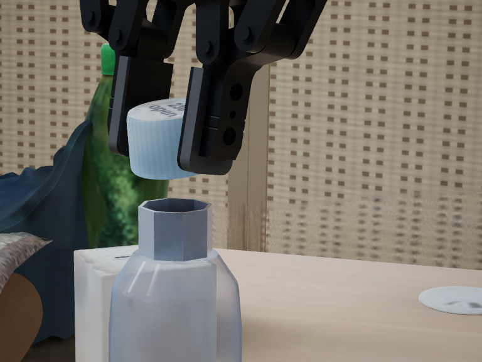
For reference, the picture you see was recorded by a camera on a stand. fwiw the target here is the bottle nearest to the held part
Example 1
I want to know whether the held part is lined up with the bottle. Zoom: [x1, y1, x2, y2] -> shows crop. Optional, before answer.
[80, 120, 250, 290]
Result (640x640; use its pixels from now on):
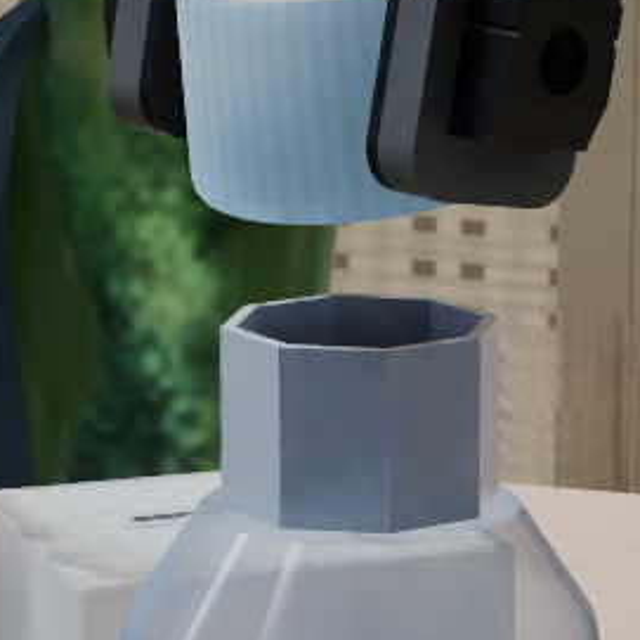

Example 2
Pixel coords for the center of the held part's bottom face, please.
(361, 171)

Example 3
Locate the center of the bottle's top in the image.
(360, 321)

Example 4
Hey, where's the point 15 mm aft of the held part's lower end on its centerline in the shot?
(345, 28)

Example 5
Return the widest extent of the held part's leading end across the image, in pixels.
338 px

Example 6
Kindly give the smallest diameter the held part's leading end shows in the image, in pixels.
100 px

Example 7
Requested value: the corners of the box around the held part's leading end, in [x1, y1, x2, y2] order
[193, 120, 529, 226]

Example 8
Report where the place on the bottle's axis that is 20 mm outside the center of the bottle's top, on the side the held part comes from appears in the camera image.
(360, 126)

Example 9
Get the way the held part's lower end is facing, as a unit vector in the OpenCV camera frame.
[0.09, 0.95, 0.31]

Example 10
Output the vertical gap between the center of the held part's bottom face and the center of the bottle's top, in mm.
15.4 mm

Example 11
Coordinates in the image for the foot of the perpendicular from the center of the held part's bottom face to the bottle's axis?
(360, 171)

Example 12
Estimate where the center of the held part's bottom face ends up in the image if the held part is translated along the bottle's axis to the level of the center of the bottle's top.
(361, 321)

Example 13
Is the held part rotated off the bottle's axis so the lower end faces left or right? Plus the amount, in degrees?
right, 6°

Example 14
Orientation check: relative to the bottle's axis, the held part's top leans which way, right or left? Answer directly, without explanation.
left

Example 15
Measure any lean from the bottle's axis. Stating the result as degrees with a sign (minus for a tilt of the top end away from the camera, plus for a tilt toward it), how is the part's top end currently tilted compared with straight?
+7°

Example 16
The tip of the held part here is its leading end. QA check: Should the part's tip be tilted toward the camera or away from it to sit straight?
The tip should be tilted 7° toward the camera.
